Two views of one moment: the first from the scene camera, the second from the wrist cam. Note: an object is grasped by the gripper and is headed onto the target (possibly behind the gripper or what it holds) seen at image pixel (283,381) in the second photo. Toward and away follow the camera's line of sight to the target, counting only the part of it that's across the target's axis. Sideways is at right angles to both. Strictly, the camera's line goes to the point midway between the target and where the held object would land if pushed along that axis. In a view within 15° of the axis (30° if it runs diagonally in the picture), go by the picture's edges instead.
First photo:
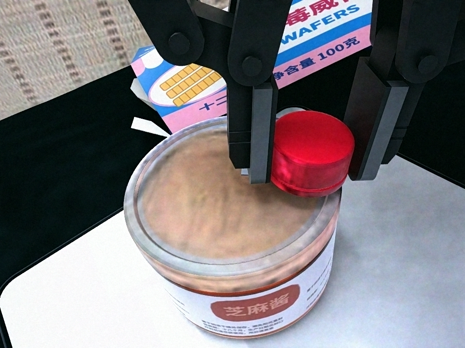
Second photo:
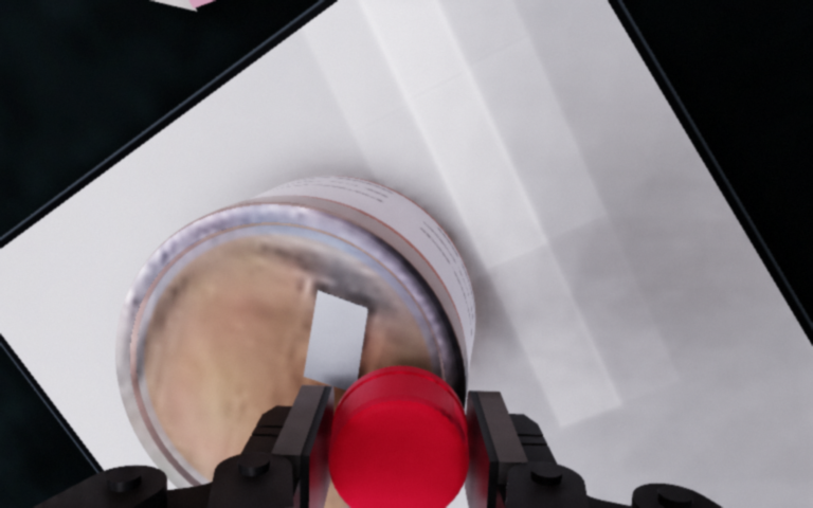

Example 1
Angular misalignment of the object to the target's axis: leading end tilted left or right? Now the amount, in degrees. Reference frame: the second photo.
8° left
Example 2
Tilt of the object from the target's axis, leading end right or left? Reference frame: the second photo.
Left
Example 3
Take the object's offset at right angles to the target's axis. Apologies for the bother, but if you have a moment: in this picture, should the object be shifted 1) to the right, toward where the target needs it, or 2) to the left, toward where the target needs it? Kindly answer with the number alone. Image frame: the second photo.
2
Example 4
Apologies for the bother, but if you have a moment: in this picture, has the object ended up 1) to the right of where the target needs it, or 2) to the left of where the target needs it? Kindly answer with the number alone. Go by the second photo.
1
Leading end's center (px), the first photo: (305, 166)
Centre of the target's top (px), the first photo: (229, 179)
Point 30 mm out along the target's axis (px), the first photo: (216, 118)
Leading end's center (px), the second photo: (399, 428)
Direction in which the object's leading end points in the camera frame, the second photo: [0.01, -0.25, 0.97]
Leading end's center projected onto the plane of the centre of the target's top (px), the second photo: (404, 415)
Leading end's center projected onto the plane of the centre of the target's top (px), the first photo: (305, 178)
